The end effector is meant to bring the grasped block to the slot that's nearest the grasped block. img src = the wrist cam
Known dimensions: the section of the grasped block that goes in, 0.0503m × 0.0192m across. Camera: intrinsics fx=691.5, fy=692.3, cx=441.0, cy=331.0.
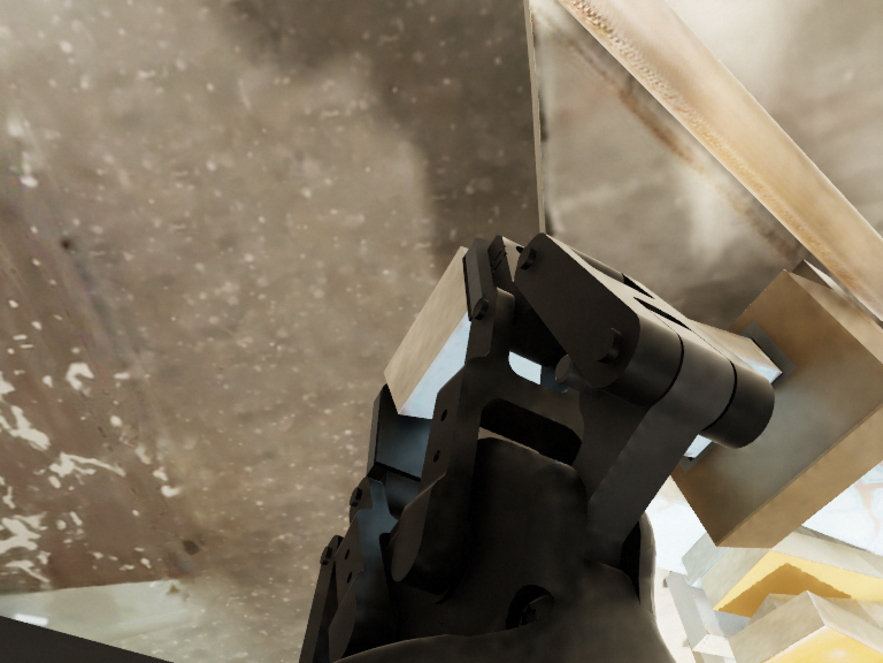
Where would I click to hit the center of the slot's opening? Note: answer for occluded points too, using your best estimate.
(718, 398)

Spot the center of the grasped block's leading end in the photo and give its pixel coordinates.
(722, 399)

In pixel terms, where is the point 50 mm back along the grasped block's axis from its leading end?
(642, 381)

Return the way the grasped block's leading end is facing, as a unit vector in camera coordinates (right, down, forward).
[0.82, 0.19, 0.55]

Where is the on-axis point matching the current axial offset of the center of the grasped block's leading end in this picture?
(713, 397)

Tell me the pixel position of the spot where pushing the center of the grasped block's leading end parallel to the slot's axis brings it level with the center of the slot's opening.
(727, 400)

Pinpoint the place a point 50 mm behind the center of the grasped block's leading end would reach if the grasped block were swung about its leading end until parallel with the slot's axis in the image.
(640, 381)

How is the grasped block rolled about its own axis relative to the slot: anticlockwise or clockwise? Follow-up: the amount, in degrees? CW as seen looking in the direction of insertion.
Anticlockwise, 1°

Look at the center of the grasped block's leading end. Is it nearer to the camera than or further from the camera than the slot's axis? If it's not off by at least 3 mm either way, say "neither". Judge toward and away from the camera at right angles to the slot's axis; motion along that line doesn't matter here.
Nearer

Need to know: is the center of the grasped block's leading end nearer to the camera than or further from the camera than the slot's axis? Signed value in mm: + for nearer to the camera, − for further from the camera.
+4.2

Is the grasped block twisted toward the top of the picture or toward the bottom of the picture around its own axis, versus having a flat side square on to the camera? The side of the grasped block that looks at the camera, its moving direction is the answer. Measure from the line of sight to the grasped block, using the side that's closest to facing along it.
Down

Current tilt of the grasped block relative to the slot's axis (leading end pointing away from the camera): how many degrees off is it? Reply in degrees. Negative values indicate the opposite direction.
+1

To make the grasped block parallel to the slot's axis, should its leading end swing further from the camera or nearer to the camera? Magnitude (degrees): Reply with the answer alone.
Nearer, 1°
